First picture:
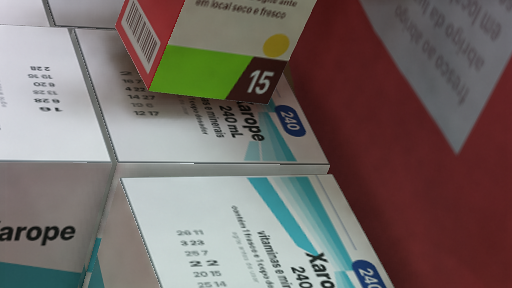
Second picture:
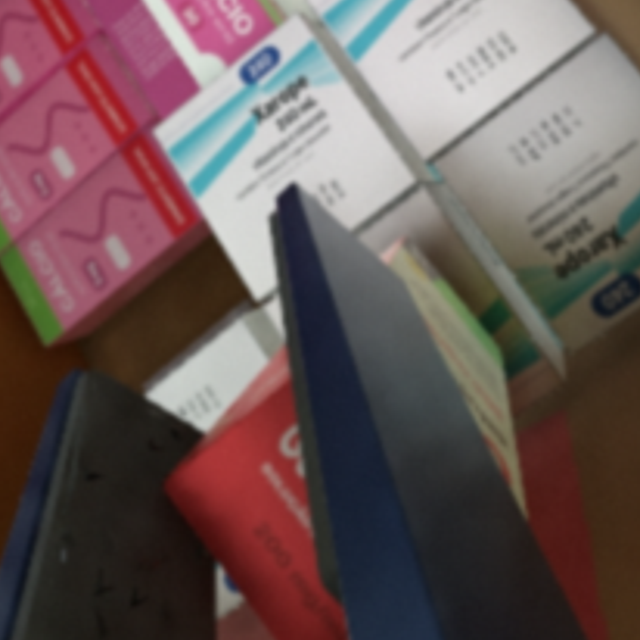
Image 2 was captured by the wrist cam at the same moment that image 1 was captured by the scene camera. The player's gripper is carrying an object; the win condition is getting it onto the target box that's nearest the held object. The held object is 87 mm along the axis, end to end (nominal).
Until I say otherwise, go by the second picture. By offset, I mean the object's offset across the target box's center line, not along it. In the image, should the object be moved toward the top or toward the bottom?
Bottom
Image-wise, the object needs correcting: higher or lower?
Lower
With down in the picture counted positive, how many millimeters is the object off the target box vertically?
-5.3 mm
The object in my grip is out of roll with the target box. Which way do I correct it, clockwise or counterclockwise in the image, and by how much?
Clockwise, by 3°.
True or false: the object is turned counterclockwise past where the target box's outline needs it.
True
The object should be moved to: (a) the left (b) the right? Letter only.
a
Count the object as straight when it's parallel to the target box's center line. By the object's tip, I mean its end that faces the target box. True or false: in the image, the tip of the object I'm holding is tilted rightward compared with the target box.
False
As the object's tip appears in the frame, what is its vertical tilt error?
Tip tilted up
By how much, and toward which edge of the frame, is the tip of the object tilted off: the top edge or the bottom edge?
4° toward the top edge
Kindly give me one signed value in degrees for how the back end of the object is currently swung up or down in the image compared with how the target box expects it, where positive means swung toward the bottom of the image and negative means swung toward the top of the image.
+4°
